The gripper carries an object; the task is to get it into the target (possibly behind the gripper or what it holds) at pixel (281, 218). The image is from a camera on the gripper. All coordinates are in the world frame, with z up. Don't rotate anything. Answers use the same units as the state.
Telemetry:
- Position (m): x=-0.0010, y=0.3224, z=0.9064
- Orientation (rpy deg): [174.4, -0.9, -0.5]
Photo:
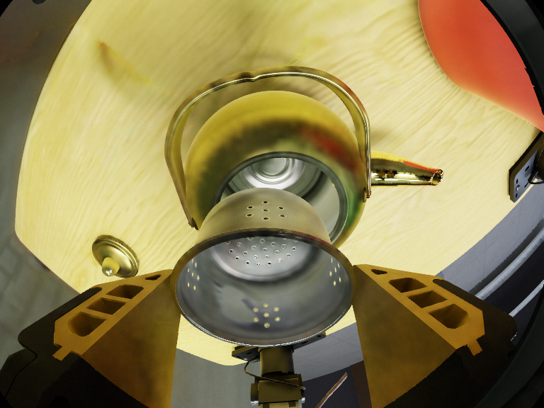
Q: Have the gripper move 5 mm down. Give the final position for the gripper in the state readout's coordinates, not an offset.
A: x=-0.0010, y=0.3224, z=0.9014
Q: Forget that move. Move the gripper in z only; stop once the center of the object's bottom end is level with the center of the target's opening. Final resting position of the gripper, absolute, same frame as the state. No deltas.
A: x=-0.0010, y=0.3224, z=0.8928
